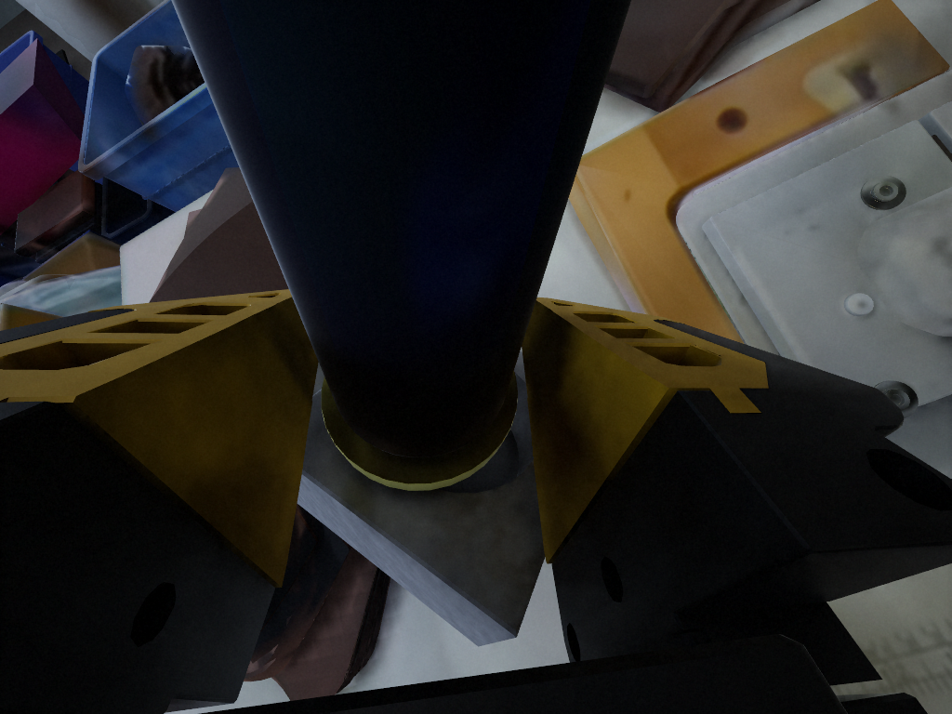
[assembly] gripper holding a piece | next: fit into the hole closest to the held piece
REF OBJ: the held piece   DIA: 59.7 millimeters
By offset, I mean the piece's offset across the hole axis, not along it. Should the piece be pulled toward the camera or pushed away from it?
pushed

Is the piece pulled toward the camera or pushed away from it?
pulled

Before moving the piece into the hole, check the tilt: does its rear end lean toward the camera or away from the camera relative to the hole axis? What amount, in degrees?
Toward, 12.4°

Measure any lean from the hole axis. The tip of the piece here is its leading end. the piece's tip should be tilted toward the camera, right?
yes

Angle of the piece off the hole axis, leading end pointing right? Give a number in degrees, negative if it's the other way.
2.3

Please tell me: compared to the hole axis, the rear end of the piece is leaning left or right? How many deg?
Left, 2.3°
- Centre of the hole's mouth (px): (461, 408)
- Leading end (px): (424, 394)
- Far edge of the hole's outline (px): (470, 350)
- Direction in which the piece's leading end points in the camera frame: [-0.13, 0.52, 0.84]
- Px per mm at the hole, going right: 2.7
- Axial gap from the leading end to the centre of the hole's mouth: 8.7 mm
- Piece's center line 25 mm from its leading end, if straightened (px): (431, 341)
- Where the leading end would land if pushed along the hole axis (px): (422, 409)
